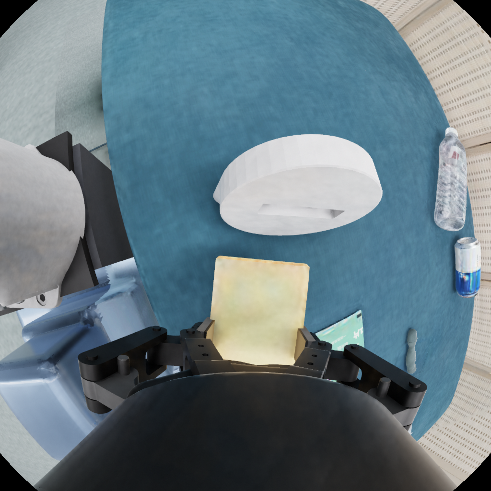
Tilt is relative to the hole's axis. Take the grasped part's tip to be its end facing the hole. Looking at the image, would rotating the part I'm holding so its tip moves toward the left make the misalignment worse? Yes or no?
No
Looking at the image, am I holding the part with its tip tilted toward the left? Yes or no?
No
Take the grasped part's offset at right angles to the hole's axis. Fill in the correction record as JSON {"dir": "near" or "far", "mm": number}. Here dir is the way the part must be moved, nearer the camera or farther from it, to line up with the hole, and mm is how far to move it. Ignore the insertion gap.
{"dir": "near", "mm": 4.2}
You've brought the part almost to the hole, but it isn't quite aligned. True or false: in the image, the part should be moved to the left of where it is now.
False
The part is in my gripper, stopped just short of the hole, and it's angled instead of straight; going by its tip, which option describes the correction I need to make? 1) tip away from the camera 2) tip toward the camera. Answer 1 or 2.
1
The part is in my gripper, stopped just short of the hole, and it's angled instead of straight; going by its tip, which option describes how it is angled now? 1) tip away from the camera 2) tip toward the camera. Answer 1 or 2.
2
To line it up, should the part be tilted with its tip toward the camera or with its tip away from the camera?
Tilt it 6° with its tip away from the camera.
